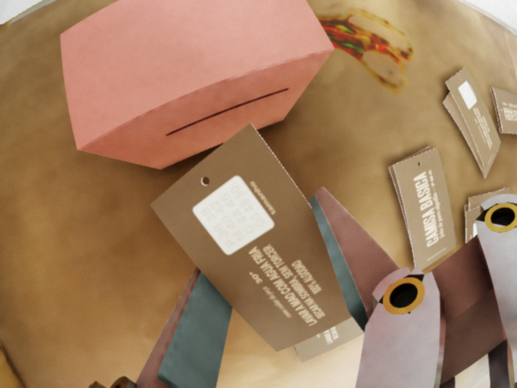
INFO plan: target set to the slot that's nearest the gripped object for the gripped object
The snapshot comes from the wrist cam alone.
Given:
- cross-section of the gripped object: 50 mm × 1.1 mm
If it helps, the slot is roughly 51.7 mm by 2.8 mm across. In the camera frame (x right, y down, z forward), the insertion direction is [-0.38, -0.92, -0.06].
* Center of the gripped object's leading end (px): (195, 166)
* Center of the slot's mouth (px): (227, 109)
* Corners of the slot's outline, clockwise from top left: (164, 135), (289, 87), (288, 89), (166, 136)
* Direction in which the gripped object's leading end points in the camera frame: [-0.59, -0.80, -0.10]
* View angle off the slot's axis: 73°
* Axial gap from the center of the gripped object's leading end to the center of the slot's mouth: 16.2 mm
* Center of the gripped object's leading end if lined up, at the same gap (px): (243, 148)
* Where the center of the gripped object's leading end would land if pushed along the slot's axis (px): (179, 125)
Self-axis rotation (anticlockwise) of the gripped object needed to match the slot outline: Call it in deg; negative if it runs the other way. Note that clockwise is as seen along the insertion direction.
-16
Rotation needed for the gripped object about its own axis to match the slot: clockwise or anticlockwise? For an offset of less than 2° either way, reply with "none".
Clockwise
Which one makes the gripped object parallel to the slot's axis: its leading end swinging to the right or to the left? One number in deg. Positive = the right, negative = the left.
14
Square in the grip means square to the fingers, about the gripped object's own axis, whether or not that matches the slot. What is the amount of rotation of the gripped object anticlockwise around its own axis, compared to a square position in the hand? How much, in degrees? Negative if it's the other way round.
-1
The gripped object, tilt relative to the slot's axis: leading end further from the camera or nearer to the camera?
Nearer
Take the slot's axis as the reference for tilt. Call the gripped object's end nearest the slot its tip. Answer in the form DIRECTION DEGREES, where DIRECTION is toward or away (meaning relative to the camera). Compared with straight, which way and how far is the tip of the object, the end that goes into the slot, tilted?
toward 2
